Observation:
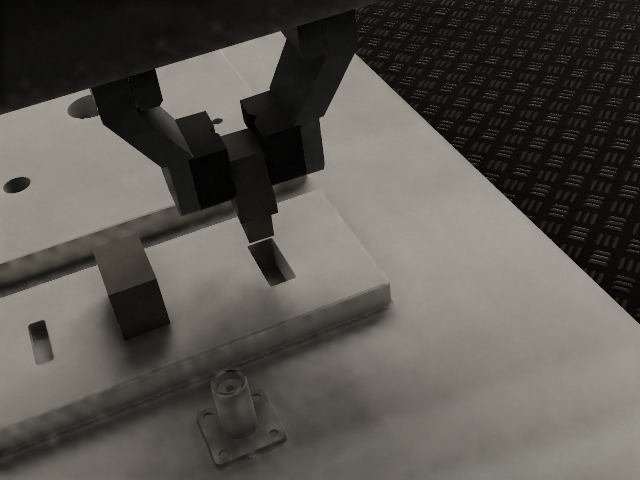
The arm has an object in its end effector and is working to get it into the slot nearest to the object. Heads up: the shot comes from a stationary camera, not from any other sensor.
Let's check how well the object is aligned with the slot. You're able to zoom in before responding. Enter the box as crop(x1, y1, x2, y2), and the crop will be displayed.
crop(120, 90, 380, 350)
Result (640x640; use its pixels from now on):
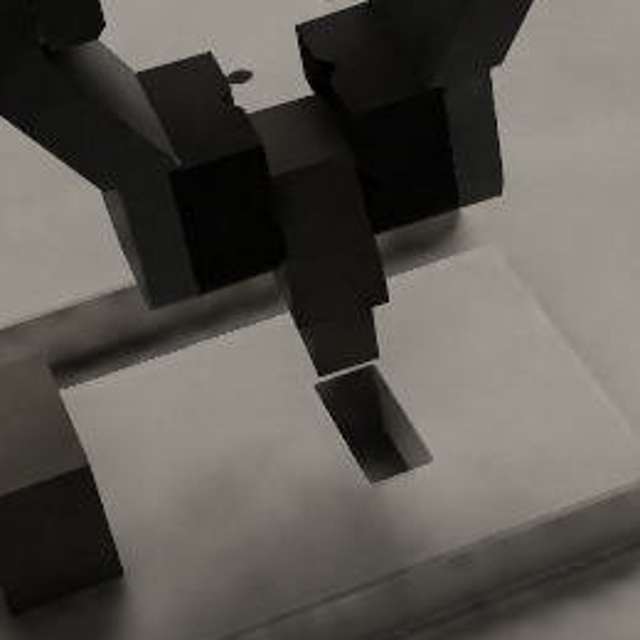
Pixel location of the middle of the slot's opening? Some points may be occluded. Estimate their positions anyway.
(371, 421)
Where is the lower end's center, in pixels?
(322, 308)
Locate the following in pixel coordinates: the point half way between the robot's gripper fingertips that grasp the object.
(310, 229)
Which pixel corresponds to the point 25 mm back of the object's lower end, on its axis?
(293, 138)
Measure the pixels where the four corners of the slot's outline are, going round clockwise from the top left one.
(312, 384), (373, 363), (434, 460), (369, 484)
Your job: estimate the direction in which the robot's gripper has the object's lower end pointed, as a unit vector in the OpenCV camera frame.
[0.06, 0.66, 0.75]
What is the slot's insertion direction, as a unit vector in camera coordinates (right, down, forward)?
[0.12, 0.77, 0.63]
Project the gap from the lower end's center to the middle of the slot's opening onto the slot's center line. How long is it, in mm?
15.8 mm
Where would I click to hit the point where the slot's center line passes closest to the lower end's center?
(349, 310)
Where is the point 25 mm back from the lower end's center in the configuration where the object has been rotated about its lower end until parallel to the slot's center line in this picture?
(281, 113)
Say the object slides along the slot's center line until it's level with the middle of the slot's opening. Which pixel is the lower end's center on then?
(346, 419)
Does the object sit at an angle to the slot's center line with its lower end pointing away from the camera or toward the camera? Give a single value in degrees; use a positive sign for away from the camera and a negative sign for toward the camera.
10
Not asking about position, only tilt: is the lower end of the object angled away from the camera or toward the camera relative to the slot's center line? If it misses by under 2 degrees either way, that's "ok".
away
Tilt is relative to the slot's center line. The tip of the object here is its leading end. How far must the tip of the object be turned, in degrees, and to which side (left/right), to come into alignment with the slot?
2 degrees, right
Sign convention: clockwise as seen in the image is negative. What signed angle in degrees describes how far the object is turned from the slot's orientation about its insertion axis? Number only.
-3
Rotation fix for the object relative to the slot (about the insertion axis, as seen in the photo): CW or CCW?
CCW
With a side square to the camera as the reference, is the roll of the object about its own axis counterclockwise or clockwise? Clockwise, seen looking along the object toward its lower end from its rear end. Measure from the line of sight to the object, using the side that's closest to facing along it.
counterclockwise
